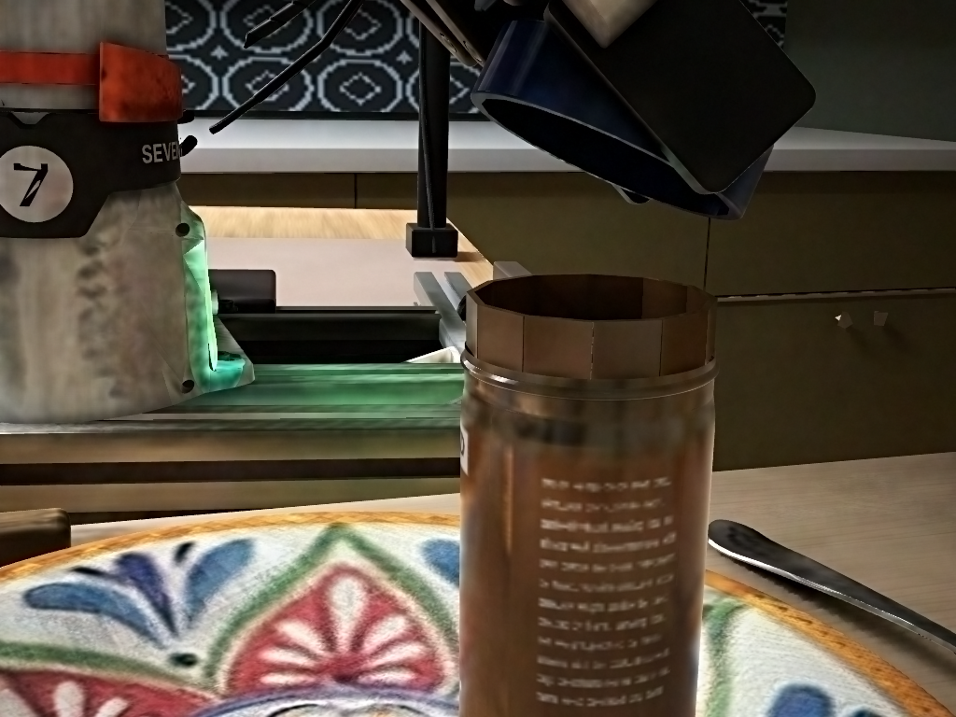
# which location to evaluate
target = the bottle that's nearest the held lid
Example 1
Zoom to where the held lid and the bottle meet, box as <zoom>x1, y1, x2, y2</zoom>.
<zoom>300, 0, 800, 500</zoom>
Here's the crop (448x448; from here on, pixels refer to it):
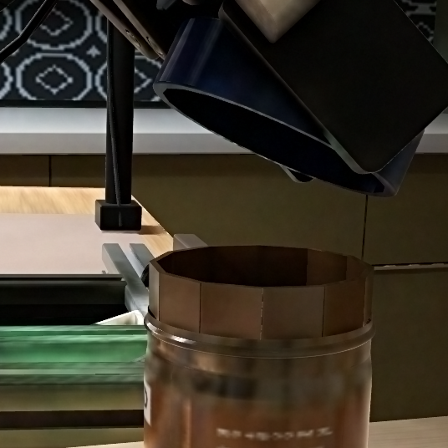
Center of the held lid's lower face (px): (272, 142)
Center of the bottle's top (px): (261, 262)
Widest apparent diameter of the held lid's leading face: 265 px
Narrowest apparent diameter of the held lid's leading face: 41 px
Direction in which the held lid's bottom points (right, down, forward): [-0.41, 0.91, 0.06]
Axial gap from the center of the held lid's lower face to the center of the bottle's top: 23.9 mm
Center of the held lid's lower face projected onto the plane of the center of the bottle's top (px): (266, 264)
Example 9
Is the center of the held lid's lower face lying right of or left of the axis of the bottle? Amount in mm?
1.1 mm right
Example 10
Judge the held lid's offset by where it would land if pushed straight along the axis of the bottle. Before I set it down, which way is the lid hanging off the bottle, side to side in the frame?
Right
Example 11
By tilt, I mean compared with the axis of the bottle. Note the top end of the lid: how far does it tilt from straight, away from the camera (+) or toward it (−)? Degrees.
13°
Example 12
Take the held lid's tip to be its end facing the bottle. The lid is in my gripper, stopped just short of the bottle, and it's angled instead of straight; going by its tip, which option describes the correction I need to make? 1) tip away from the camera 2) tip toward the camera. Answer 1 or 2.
1
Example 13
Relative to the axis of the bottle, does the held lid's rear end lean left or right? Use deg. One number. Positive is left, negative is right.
-22
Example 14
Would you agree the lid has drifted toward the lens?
Yes
